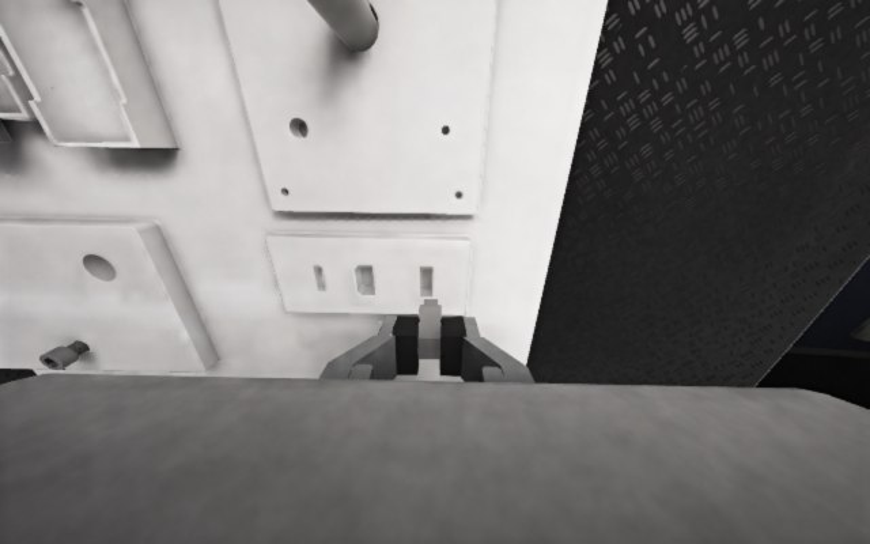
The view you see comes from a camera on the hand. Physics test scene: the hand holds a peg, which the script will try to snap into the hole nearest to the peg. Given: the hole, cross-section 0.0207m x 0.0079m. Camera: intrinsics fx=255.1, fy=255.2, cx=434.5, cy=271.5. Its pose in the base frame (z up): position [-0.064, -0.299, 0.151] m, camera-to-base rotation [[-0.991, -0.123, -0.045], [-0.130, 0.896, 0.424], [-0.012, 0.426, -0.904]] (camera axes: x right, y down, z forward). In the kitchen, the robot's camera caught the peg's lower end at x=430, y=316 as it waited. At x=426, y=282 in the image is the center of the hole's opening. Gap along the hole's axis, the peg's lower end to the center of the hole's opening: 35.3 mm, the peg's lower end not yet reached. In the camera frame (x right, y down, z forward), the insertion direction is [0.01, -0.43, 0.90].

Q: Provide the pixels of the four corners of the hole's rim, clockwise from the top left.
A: x=419, y=266, x=433, y=266, x=432, y=297, x=419, y=296

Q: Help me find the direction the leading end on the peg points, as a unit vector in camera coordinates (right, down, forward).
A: [0.01, -0.33, 0.94]

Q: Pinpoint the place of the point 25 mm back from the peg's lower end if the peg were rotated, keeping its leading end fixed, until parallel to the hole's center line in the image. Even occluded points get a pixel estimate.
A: x=429, y=353

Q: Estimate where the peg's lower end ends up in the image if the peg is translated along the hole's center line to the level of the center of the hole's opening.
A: x=432, y=282

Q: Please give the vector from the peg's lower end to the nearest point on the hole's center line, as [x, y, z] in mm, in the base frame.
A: [3.7, 0.4, 0.0]

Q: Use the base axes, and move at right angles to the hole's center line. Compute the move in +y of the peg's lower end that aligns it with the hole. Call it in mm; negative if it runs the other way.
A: 0

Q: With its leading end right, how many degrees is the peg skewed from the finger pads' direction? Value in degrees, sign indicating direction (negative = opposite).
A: 0

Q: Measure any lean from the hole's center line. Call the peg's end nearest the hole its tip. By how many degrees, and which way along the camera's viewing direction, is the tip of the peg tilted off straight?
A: 6° away from the camera

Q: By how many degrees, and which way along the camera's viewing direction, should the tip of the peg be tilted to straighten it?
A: 6° toward the camera

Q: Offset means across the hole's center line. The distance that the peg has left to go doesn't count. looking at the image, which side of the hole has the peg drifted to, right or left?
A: right

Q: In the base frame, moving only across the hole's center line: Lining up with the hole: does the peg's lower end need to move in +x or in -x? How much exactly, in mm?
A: +x, 4 mm

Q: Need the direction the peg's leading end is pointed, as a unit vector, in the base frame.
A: [-0.01, 0.11, -0.99]

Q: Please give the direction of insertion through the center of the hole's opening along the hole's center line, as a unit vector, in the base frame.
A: [0.00, 0.00, -1.00]
